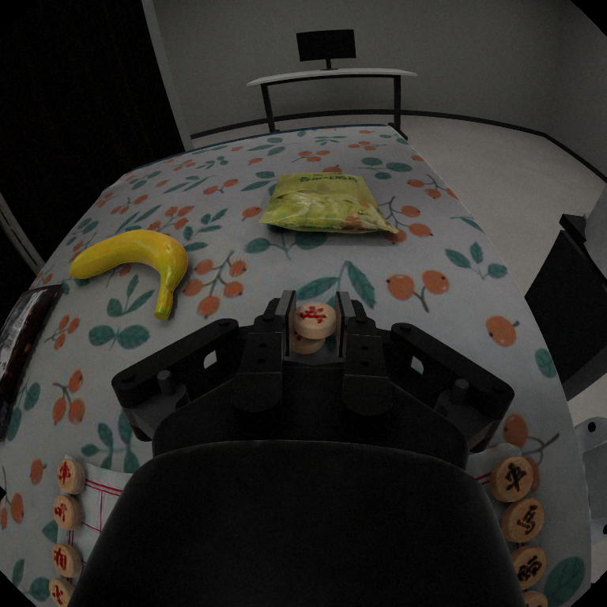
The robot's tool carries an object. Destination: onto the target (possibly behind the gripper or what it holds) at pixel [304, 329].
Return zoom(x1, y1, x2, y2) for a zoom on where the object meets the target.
zoom(250, 280, 370, 400)
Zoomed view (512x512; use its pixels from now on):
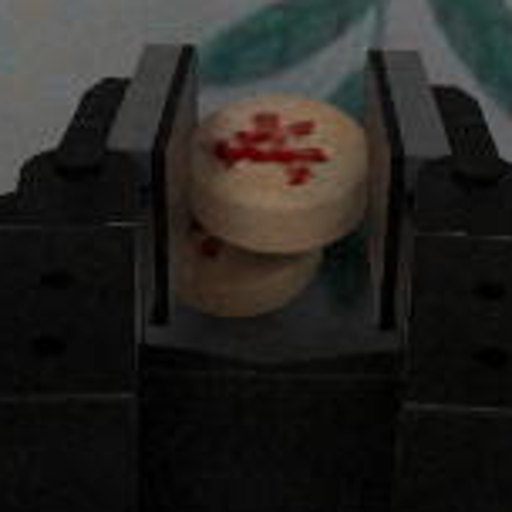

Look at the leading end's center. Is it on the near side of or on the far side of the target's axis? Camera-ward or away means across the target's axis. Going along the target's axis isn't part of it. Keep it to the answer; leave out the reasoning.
Near side

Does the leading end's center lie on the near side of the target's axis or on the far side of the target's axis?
Near side

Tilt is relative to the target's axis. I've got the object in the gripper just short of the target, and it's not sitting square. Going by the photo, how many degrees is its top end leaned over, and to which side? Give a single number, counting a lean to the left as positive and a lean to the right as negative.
-8°

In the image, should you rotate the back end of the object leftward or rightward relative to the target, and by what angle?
Leftward, 8°

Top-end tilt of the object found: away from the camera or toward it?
The top end is tilted 15° away from the camera.

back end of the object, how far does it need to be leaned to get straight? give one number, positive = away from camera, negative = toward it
-15°

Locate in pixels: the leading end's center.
x=278, y=198

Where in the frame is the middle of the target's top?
x=234, y=213

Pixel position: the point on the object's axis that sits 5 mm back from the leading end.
x=279, y=169

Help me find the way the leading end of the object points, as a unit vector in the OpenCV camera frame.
[0.01, 0.83, 0.56]

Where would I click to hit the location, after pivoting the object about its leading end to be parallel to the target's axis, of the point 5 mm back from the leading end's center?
x=275, y=177

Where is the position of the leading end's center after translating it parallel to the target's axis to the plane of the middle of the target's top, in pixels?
x=282, y=225

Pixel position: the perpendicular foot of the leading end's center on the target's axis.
x=228, y=187
